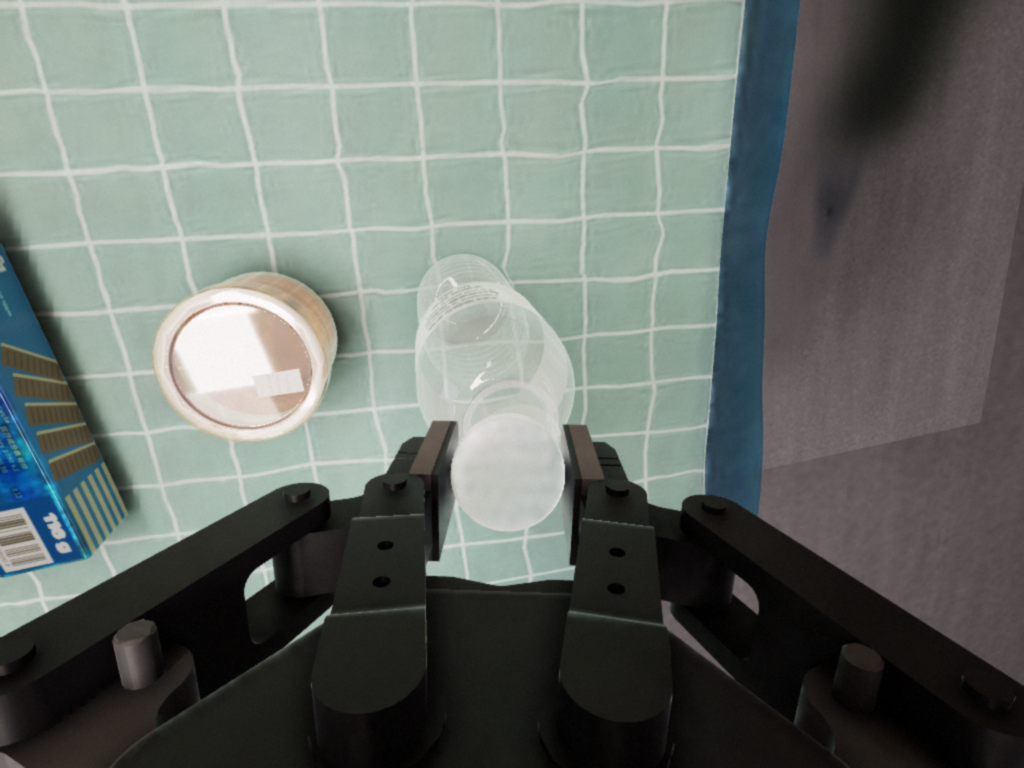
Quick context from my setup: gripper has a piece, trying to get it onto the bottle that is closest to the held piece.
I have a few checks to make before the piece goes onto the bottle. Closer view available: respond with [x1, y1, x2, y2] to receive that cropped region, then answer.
[390, 340, 600, 550]
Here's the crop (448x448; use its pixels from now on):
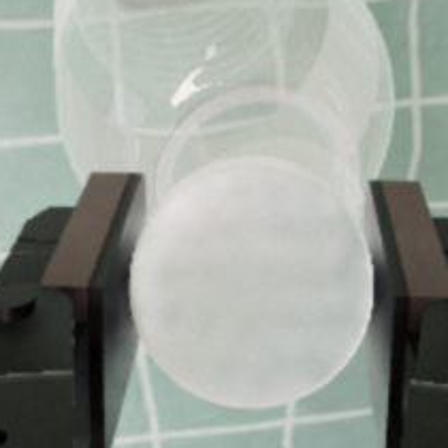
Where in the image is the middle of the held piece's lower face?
[252, 269]
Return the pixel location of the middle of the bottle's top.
[274, 224]
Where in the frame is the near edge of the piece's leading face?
[216, 159]
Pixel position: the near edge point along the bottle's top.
[246, 142]
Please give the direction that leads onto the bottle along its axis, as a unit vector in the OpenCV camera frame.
[-0.16, -0.34, 0.93]
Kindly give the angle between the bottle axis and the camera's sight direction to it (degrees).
28
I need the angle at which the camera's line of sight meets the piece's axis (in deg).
10
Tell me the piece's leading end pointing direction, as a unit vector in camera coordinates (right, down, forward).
[0.00, -0.03, 1.00]
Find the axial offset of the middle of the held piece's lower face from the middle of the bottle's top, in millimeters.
8.0
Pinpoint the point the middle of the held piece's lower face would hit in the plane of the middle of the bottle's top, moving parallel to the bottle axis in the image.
[243, 241]
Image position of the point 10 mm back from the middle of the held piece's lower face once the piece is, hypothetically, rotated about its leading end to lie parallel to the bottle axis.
[264, 307]
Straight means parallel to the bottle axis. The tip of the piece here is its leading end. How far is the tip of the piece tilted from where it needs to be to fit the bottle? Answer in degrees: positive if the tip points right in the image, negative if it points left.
+3°
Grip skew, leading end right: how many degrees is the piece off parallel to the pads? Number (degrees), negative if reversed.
-1
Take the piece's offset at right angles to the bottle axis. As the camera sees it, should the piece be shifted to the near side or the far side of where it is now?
the near side
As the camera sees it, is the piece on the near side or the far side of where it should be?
the far side
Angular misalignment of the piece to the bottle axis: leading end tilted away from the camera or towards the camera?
away
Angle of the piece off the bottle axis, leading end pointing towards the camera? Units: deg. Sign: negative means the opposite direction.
-20
